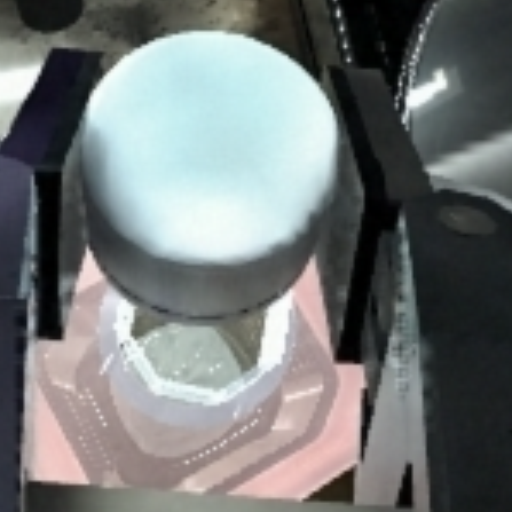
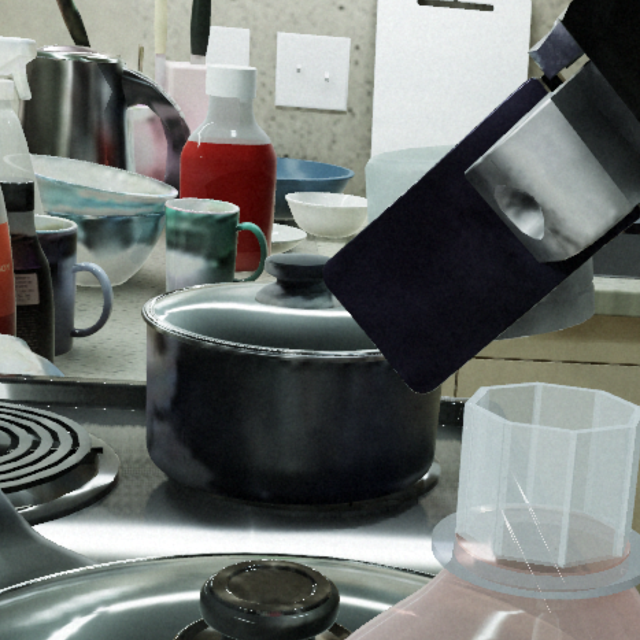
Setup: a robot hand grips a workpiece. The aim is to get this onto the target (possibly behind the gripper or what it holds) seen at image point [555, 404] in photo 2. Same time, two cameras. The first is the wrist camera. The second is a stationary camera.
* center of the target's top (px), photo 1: (205, 308)
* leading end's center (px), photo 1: (202, 213)
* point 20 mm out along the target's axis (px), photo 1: (212, 288)
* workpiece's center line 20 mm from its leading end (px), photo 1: (210, 153)
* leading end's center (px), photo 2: (484, 319)
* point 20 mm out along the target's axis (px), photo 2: (569, 268)
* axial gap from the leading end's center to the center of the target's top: 12 mm
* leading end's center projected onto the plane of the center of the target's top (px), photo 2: (477, 399)
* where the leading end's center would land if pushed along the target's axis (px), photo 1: (198, 232)
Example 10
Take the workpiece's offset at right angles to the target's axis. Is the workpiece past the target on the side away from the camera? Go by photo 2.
No
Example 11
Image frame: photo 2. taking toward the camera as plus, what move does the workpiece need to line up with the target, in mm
-1 mm
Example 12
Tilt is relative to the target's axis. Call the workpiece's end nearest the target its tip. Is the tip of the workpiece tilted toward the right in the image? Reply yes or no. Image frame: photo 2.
yes
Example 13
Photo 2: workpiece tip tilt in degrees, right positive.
7
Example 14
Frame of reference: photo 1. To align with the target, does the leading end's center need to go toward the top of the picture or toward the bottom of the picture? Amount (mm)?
down, 11 mm
